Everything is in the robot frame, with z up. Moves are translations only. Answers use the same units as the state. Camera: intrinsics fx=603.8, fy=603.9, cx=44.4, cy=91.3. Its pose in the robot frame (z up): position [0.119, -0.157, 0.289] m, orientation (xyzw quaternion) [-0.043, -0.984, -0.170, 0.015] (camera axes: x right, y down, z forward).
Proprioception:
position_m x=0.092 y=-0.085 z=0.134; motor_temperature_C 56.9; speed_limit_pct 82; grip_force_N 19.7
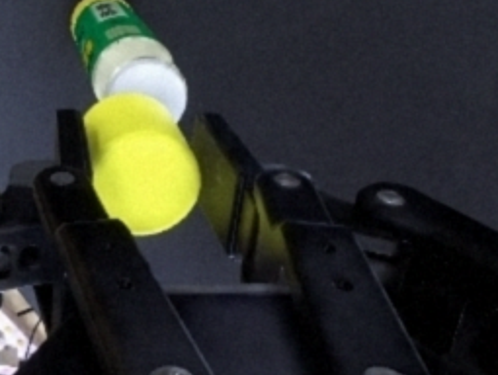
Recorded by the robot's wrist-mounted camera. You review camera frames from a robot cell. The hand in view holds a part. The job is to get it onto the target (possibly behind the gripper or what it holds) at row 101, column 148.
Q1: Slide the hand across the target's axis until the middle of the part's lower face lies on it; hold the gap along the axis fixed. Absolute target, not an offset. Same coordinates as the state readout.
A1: x=0.083 y=-0.093 z=0.134

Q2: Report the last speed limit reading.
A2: 82%
